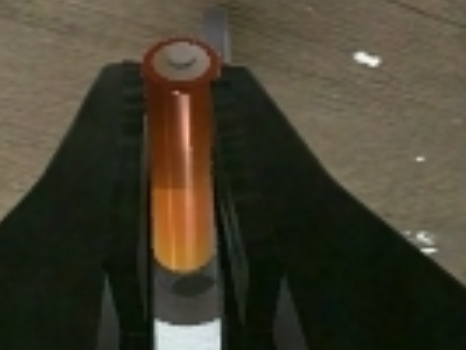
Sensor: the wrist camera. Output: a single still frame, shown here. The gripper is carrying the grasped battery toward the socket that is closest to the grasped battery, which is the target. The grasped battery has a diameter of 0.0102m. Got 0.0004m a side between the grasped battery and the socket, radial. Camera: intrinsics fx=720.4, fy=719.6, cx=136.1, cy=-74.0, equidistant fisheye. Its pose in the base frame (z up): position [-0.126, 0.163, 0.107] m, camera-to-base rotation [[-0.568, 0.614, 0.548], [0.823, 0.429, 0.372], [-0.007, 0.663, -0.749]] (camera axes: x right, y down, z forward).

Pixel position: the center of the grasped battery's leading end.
(183, 248)
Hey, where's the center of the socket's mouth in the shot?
(188, 265)
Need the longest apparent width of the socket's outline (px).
63 px
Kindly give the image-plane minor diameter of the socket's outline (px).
56 px
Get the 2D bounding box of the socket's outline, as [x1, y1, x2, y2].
[156, 237, 219, 294]
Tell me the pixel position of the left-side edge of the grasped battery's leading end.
(153, 252)
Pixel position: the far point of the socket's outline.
(182, 238)
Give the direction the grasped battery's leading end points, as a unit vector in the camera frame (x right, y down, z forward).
[0.05, 0.86, 0.51]
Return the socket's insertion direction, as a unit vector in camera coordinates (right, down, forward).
[0.13, 0.74, 0.66]
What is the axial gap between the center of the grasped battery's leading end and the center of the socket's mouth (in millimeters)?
3.5 mm
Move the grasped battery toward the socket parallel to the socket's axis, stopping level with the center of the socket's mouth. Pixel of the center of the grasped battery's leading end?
(185, 256)
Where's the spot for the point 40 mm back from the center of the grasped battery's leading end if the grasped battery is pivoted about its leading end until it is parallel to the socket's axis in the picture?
(159, 125)
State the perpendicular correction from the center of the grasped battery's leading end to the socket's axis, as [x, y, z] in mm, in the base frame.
[-0.3, 0.3, 1.9]
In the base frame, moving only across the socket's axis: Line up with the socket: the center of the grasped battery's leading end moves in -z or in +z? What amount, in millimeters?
+z, 1.9 mm
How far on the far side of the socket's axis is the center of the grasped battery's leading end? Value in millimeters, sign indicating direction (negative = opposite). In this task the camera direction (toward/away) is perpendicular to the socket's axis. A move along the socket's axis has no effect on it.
1.9
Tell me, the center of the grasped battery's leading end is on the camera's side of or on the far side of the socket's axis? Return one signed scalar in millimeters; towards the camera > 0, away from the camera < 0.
-1.9
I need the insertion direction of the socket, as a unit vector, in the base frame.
[0.74, 0.67, 0.00]
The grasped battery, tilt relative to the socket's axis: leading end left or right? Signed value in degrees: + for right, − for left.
-5.7
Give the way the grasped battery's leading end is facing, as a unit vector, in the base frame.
[0.78, 0.60, 0.18]
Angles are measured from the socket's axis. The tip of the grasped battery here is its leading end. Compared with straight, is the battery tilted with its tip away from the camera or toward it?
It's tilted with its tip toward the camera.
